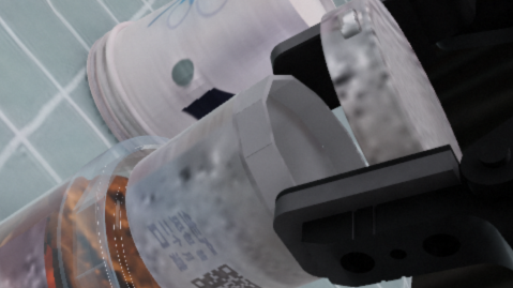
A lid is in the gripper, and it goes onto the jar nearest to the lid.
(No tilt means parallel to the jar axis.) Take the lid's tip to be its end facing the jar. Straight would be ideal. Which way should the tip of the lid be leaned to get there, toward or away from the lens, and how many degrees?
Away from the lens, 6°
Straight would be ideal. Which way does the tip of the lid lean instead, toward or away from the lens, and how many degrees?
Toward the lens, 6°
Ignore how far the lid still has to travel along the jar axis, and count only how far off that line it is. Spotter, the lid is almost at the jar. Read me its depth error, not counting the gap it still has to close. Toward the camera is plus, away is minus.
+2 mm
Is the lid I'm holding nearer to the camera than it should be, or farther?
It's nearer than it should be.
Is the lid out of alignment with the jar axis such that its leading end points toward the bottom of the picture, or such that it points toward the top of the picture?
up
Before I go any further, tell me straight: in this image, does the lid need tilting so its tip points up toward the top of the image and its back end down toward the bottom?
No
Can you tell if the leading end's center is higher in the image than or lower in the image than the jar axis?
higher
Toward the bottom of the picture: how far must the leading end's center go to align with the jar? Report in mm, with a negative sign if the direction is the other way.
2
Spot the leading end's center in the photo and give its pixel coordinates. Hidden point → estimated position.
(377, 121)
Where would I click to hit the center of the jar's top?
(326, 159)
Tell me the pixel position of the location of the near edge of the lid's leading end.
(353, 134)
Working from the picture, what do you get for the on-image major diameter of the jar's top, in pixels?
204 px
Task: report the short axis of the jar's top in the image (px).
74 px
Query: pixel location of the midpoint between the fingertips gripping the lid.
(296, 150)
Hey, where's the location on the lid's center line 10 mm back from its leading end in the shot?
(419, 103)
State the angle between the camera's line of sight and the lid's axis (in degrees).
79 deg
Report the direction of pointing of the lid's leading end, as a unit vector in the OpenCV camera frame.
[-0.80, 0.40, 0.46]
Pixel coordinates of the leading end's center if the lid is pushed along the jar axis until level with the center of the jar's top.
(318, 153)
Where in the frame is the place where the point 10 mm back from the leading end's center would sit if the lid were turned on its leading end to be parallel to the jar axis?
(416, 99)
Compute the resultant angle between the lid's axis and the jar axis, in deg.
8 deg
